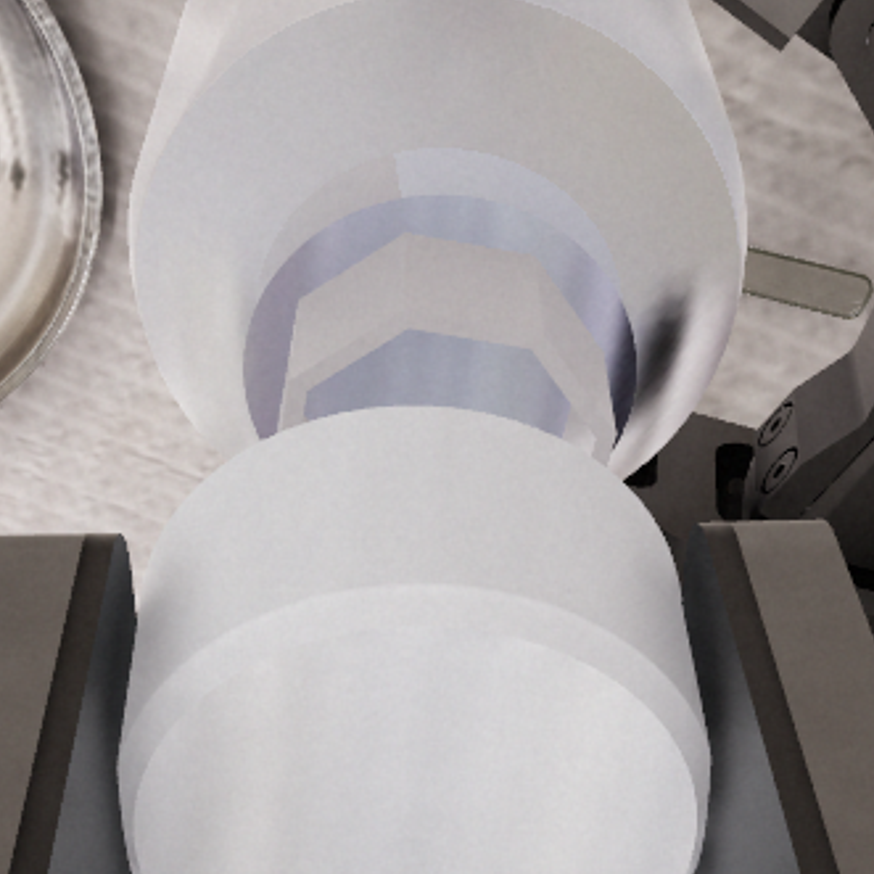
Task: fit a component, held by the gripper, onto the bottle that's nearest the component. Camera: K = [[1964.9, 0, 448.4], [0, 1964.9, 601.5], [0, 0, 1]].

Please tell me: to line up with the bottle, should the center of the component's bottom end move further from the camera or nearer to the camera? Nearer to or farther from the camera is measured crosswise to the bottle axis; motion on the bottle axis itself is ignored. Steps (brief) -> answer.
Leading end at [411, 630], bottle at [442, 467]
Gap along the axis ≈ 32.3 mm
Pushed straight on, it lands at [410, 362]
Its miss has a component of 104.9 px nearer to the camera
Scale that way ≈ 11.97 px/mm
Offset = 104.9 / 11.97 = 8.8 mm
Final answer: further

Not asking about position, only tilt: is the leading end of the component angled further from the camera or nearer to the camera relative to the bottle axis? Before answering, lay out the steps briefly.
Leading end at [411, 630]
10 mm back along its center line: [414, 749]
If it were straight, that would be at [411, 739]
The difference has a component of 10.4 px further from the camera
At about 14.34 px/mm, that's 10.4 / 14.34 = 0.7 mm
Its rear end leans asin(0.7 / 10) = 4° that way, so its leading end points nearer to the camera
Final answer: nearer

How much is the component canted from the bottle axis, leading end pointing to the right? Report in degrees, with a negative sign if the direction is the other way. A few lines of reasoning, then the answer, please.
Leading end at [411, 630]
10 mm back along its center line: [414, 749]
If it were straight, that would be at [411, 739]
The difference has a component of 2.4 px to the right
At about 18.54 px/mm, that's 2.4 / 18.54 = 0.1 mm
Its rear end leans asin(0.1 / 10) = 1° that way, so its leading end points to the left
Final answer: -1
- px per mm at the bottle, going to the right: 13.5
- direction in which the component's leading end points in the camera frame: [-0.03, -0.64, 0.77]
